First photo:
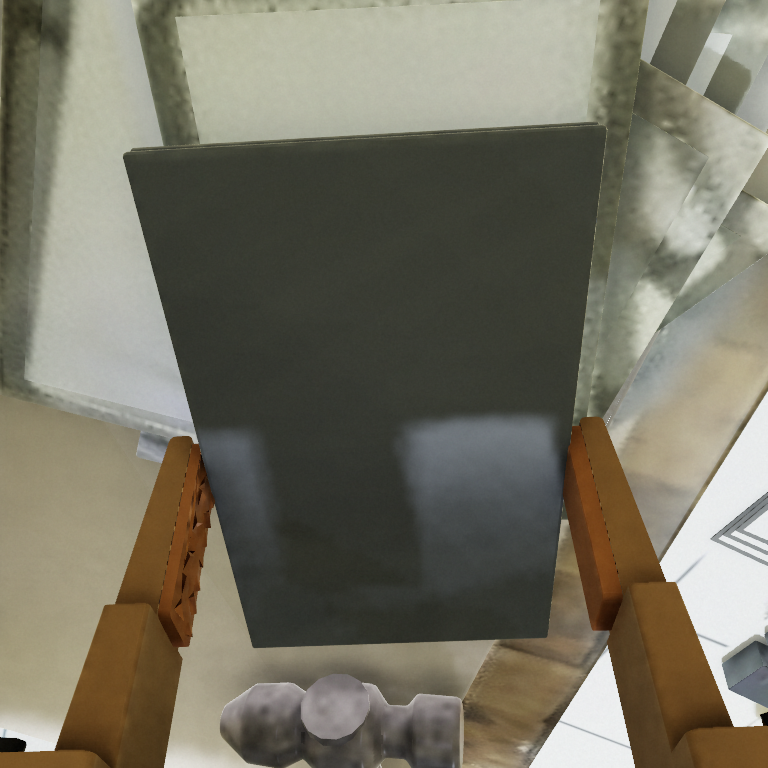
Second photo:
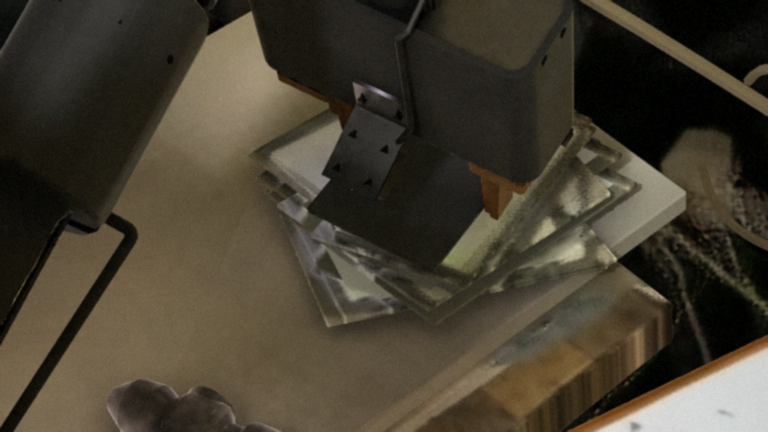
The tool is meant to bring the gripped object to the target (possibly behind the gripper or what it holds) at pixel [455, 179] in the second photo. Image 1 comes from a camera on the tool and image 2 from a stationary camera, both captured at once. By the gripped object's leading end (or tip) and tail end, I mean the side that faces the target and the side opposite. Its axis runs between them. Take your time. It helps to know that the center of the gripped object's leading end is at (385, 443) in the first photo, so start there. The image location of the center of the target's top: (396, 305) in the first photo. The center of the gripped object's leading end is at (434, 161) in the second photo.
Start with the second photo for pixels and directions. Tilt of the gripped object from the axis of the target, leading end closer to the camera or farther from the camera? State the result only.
farther
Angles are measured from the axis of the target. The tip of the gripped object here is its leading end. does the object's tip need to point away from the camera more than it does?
no
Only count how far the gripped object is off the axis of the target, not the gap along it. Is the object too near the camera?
Yes
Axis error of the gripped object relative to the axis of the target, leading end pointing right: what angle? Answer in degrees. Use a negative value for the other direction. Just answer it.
-5
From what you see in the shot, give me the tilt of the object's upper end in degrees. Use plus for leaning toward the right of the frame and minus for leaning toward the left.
5°
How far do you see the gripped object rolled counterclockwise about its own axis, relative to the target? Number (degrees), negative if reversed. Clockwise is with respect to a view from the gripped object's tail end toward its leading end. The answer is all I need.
0
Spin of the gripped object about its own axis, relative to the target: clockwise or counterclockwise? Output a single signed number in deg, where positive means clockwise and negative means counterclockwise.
0
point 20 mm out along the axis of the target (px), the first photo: (382, 359)
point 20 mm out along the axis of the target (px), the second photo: (452, 148)
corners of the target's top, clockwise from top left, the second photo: (445, 73), (597, 125), (466, 293), (309, 233)
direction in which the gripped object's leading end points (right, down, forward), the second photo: [-0.01, 0.64, 0.77]
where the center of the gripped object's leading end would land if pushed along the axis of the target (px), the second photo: (438, 199)
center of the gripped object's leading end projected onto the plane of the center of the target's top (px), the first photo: (400, 370)
